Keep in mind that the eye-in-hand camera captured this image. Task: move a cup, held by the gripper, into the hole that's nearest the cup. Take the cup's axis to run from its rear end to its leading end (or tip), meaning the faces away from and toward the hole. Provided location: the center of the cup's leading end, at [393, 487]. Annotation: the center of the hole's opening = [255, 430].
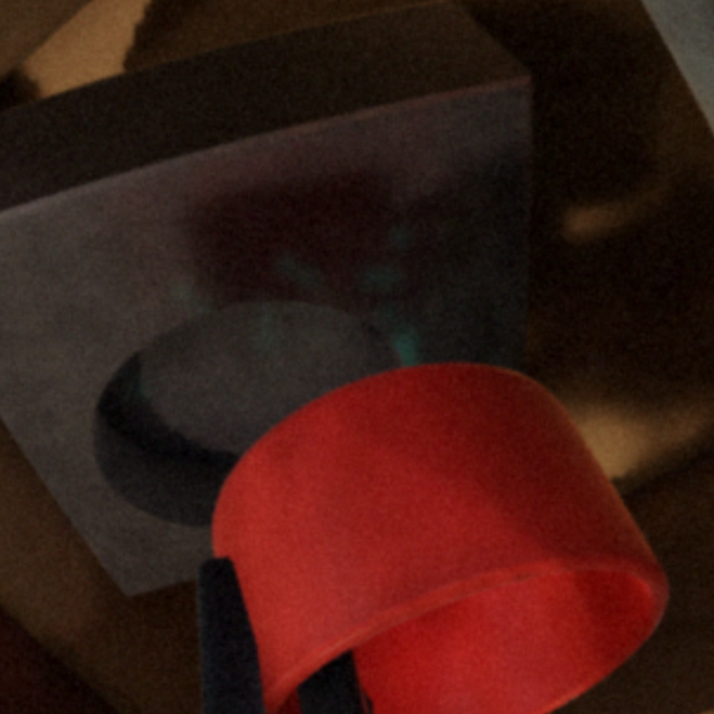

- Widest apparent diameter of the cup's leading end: 358 px
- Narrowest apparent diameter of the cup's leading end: 206 px
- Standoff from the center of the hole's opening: 31 mm
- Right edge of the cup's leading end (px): [558, 433]
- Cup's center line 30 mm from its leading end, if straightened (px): [469, 678]
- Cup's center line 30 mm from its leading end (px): [468, 679]
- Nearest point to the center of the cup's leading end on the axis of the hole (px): [294, 577]
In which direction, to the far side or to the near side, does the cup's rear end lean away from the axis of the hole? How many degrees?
0°
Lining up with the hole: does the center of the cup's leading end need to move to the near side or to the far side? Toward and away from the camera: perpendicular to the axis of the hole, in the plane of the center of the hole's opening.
Far side
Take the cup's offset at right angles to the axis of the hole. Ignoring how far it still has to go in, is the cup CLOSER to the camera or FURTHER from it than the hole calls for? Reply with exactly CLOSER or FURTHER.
CLOSER
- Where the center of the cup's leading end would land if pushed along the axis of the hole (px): [337, 341]
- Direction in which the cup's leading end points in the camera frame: [-0.32, -0.69, 0.65]
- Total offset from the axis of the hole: 23 mm
